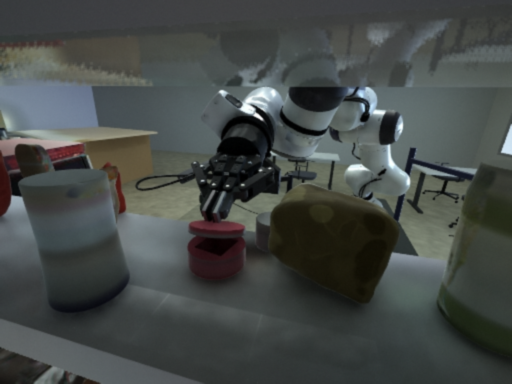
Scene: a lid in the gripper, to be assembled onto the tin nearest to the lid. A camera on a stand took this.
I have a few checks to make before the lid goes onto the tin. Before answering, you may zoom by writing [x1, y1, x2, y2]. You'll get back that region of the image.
[160, 180, 280, 300]
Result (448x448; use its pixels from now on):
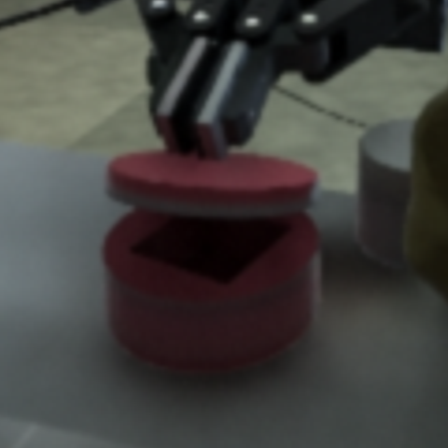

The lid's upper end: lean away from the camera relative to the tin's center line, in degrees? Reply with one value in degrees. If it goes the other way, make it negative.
16.5

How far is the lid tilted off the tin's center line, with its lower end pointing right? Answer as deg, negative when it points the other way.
-5.8

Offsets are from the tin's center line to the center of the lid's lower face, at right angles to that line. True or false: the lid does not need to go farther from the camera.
True

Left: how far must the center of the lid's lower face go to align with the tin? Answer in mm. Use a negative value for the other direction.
0.6

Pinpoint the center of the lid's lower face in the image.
[213, 193]

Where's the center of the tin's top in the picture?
[212, 238]

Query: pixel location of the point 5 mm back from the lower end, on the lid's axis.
[214, 177]

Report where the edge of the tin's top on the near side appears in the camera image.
[214, 302]

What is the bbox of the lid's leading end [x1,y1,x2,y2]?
[104, 173, 318, 218]

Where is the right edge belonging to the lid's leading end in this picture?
[317, 197]

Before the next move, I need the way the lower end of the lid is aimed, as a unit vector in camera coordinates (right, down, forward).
[-0.08, 1.00, 0.02]

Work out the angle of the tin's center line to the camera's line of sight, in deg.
58.9

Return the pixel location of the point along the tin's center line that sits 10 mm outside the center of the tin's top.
[212, 209]

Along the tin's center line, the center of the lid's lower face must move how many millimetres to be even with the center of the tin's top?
12.1 mm

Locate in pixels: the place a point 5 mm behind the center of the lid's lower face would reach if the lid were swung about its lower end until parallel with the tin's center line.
[213, 178]

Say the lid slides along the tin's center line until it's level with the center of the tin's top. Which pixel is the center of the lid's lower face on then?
[214, 227]
